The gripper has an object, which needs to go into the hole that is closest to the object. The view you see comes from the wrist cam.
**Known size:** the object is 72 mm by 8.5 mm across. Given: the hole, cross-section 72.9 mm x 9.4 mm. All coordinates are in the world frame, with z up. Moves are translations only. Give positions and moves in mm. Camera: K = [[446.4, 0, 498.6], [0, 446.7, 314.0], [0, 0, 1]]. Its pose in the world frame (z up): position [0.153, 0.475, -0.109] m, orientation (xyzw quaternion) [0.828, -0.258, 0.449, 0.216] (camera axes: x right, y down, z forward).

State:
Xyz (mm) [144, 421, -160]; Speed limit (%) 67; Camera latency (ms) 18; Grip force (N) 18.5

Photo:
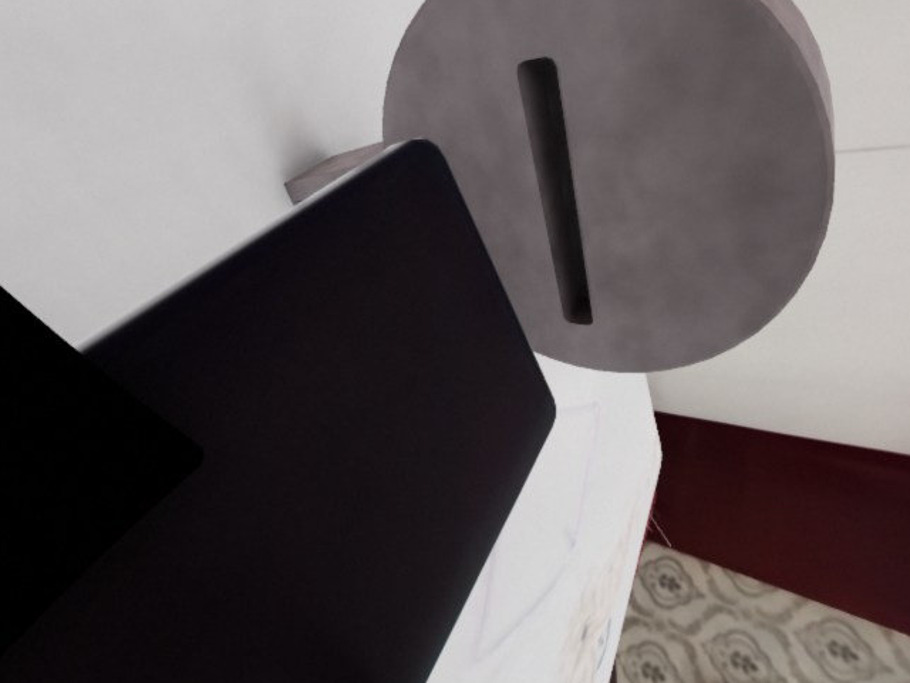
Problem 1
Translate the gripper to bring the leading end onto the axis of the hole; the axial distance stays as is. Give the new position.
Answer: [144, 422, -158]
